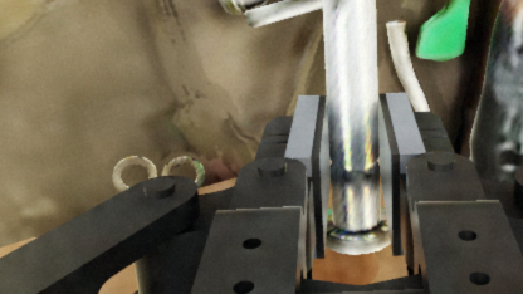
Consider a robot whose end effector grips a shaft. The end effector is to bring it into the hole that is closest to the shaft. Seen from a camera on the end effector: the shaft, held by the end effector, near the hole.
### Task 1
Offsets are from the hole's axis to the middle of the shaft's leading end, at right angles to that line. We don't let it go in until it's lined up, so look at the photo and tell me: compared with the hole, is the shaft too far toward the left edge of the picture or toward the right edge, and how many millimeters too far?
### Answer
Toward the right edge, 7.5 mm

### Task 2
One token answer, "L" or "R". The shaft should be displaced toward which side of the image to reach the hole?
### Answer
L

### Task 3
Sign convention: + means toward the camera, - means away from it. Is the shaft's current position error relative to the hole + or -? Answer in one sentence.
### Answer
The error is -.

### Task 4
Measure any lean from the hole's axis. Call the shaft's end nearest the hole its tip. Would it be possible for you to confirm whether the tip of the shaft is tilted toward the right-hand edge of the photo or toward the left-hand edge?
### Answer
It is tilted toward the left-hand edge.

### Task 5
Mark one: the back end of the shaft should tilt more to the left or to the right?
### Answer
left

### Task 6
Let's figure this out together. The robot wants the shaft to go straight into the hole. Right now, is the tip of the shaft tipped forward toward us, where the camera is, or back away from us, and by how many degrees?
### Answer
Forward toward us, 1.6 degrees.

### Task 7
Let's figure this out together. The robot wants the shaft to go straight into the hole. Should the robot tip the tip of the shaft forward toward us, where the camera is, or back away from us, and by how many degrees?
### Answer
Back away from us, 1.6 degrees.
